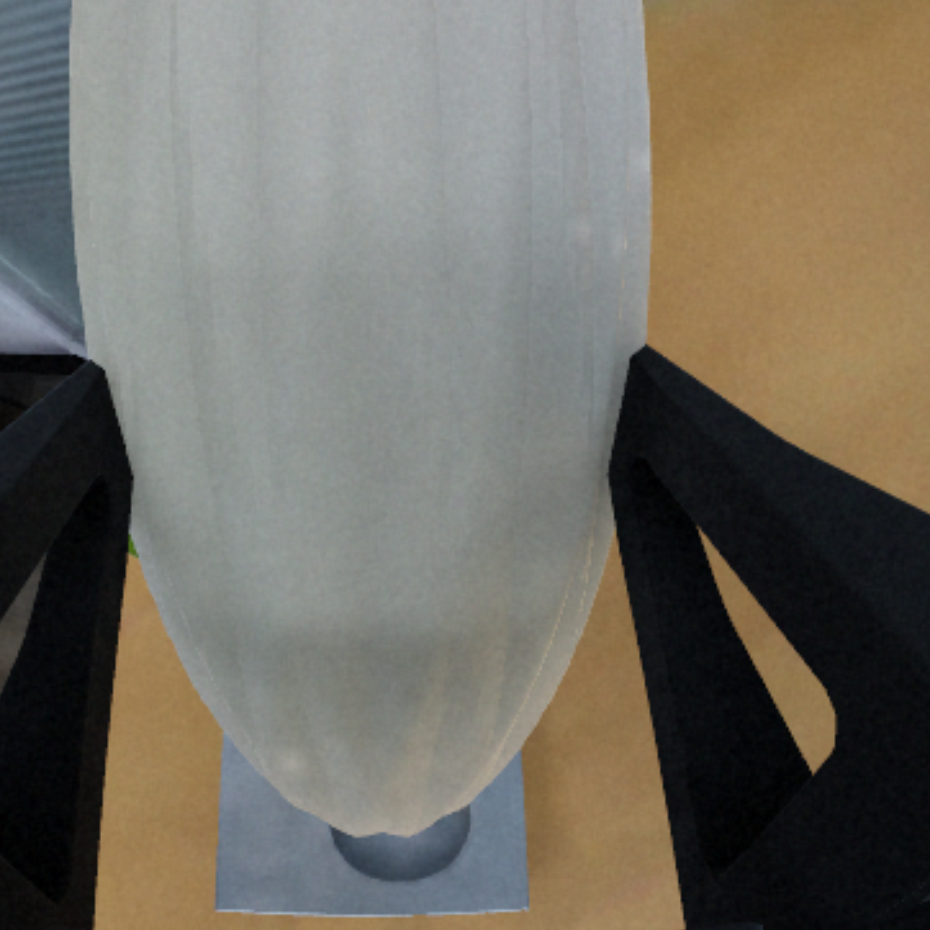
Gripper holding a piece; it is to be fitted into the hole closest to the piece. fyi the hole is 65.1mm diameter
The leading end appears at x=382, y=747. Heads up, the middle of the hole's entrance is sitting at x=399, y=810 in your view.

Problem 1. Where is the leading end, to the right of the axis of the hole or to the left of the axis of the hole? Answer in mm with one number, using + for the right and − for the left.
-4.4

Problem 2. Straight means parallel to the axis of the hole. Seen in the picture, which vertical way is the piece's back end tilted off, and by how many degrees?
Up, 11°

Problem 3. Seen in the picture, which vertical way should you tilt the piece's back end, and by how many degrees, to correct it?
Down, 11°

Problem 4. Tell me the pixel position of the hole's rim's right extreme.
x=477, y=807

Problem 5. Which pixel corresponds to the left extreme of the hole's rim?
x=322, y=810

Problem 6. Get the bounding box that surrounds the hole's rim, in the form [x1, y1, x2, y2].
[322, 739, 477, 882]

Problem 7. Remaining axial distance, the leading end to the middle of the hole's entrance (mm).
Unclear when looking along the axis: about 159 to 202 mm. A side view would help.

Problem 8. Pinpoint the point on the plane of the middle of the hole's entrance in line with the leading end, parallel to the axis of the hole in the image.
x=389, y=811

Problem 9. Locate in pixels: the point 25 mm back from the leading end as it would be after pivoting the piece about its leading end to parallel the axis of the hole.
x=380, y=730

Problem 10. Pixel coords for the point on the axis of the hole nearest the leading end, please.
x=399, y=746
